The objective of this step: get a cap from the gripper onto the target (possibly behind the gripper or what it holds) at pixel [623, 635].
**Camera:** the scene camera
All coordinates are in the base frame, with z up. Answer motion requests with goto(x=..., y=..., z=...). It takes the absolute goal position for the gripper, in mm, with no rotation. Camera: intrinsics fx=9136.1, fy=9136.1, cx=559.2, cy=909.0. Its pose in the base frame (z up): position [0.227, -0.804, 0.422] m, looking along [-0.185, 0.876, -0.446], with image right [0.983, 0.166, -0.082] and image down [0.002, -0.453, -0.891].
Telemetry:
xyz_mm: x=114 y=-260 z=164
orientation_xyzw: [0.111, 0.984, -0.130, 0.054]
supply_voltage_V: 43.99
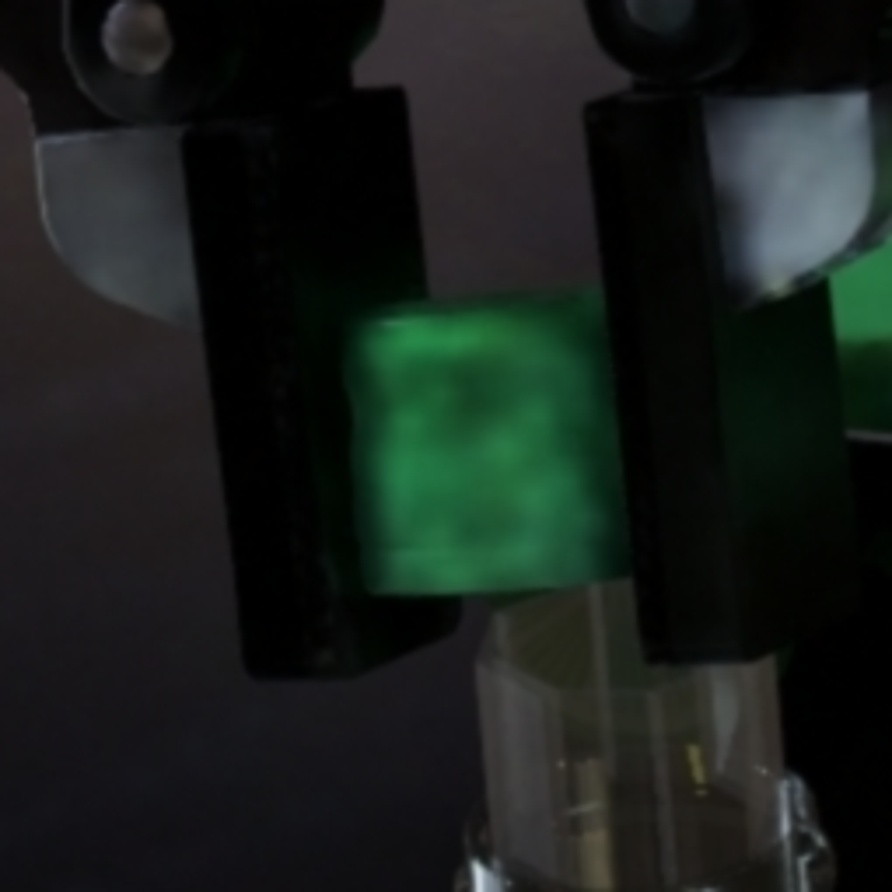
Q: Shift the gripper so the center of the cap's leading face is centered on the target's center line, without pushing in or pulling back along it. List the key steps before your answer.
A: Now at x=114 y=-260 z=164
Move by x=4 y=0 z=0
x: 114 + 4 = 118
y: -260 + 0 = -260
z: 164 + 0 = 164
So: goto(x=118, y=-260, z=164)

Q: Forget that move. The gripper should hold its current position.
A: goto(x=114, y=-260, z=164)
